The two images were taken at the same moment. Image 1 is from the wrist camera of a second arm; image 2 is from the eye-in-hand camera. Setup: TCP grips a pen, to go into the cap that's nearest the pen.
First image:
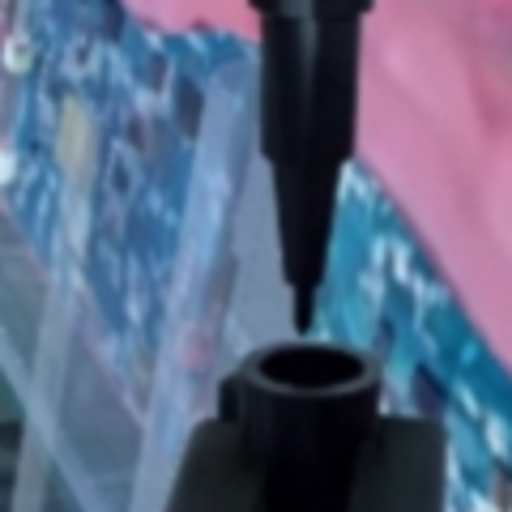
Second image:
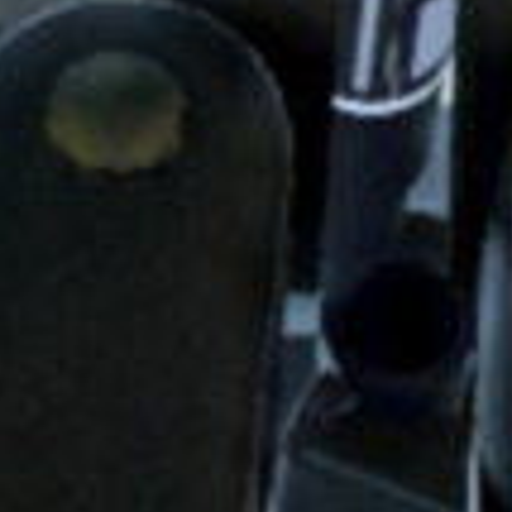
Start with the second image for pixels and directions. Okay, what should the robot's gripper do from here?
Move the pen 4.5 mm right. Then slide it straight in.
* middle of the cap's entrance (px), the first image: (311, 368)
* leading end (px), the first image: (302, 335)
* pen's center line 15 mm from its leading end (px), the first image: (307, 150)
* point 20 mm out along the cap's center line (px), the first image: (318, 114)
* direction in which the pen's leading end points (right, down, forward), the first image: [-0.04, 0.98, 0.21]
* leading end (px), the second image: (335, 303)
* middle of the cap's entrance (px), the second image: (399, 318)
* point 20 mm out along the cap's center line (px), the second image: (420, 196)
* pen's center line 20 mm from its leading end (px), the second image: (351, 179)
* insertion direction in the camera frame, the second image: [-0.06, 0.58, 0.81]
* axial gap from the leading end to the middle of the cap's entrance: 0.8 mm
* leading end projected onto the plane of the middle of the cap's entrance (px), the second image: (334, 307)
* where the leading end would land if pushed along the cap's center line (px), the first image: (302, 344)
